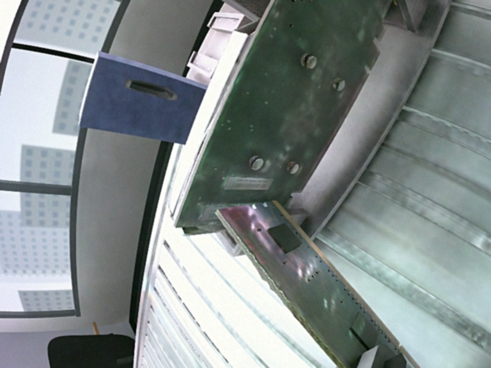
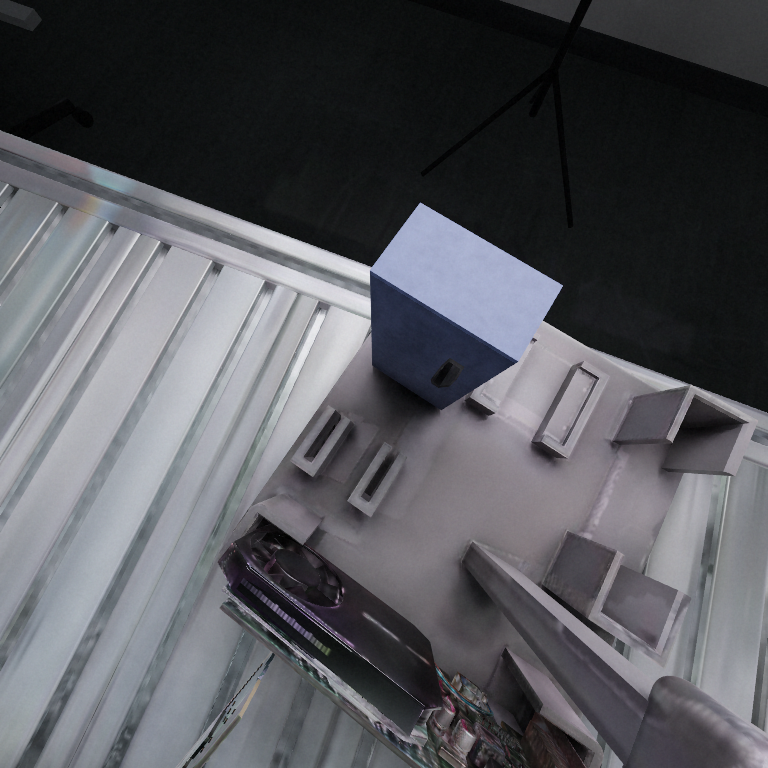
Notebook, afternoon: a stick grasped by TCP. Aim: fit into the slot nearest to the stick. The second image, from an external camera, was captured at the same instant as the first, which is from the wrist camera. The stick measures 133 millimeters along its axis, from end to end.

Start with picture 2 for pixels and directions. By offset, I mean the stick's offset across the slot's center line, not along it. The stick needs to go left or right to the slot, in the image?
Left
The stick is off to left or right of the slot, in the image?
Right
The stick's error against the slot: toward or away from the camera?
Toward
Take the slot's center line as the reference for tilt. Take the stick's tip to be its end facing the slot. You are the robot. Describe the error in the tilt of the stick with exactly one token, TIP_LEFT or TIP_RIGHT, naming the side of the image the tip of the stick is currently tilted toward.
TIP_RIGHT
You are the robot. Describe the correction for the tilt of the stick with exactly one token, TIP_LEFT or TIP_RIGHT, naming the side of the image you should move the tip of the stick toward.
TIP_LEFT
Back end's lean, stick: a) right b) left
b
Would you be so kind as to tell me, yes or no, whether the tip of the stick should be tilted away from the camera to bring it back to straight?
Yes
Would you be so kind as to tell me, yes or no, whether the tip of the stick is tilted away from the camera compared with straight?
No
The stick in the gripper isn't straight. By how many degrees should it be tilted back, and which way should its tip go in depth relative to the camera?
9°, tip away from the camera
